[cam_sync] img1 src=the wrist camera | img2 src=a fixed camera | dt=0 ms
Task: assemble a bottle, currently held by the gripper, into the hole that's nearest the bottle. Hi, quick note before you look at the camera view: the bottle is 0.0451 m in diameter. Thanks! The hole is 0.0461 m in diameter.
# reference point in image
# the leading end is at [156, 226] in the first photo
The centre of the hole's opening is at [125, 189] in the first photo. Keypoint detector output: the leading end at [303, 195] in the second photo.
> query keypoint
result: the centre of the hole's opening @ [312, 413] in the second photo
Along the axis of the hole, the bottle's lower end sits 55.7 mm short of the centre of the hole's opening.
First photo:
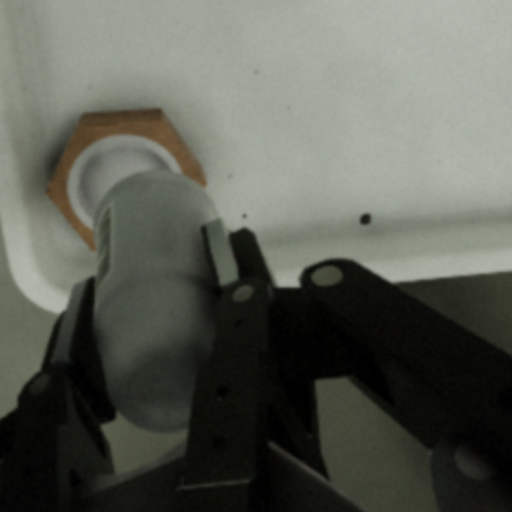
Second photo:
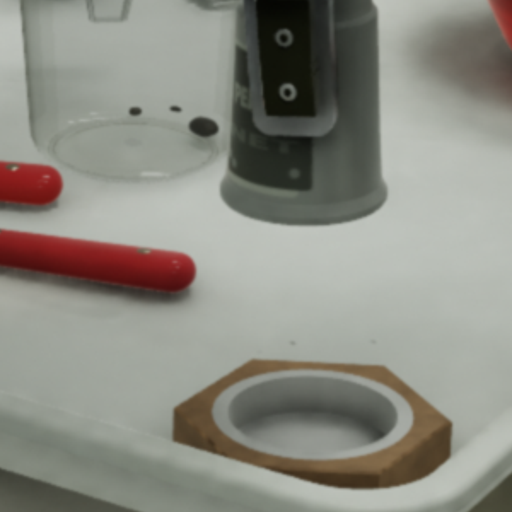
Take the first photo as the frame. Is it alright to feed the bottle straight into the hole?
No. Shift the bottle 1.25 cm to the left and 1.49 cm away from the viewer. Then push it straight in.
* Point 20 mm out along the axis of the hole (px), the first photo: [124, 211]
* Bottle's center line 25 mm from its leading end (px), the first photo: [159, 268]
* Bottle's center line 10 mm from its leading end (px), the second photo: [304, 160]
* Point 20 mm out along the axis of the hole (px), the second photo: [315, 346]
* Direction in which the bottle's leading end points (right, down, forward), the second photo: [-0.03, 0.91, 0.41]
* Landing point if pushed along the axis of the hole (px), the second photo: [296, 382]
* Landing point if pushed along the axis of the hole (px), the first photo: [153, 159]
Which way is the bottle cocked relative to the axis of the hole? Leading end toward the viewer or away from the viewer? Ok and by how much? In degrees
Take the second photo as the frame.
1° toward
